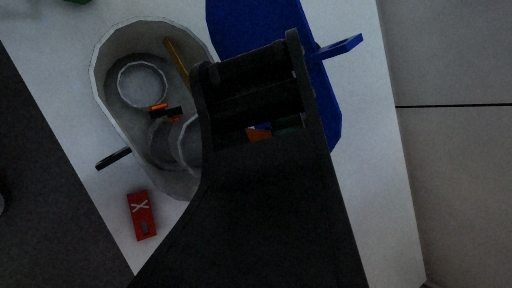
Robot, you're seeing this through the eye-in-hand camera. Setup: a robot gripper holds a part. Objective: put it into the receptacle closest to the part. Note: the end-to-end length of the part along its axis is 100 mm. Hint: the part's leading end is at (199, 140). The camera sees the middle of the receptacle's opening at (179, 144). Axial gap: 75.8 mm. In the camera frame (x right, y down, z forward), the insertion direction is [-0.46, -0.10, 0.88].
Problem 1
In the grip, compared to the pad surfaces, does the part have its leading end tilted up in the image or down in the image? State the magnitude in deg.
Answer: Can't tell exactly from this view: probably between 16° up and 28° down. A closer look or another angle would help.
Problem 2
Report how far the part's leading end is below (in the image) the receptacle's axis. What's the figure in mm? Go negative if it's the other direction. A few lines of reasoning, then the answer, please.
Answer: Leading end at (199, 140), receptacle at (179, 144)
Gap along the axis ≈ 75.8 mm
Pushed straight in, it lands at (180, 133)
Its miss has a component of 10.5 px up in the image
Scale that way ≈ 0.96 px/mm
Offset = 10.5 / 0.96 = 10.9 mm
Final answer: -10.9
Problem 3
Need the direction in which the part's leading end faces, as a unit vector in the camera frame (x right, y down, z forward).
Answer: [-0.45, -0.09, 0.89]
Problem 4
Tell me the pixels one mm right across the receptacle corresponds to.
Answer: 1.0
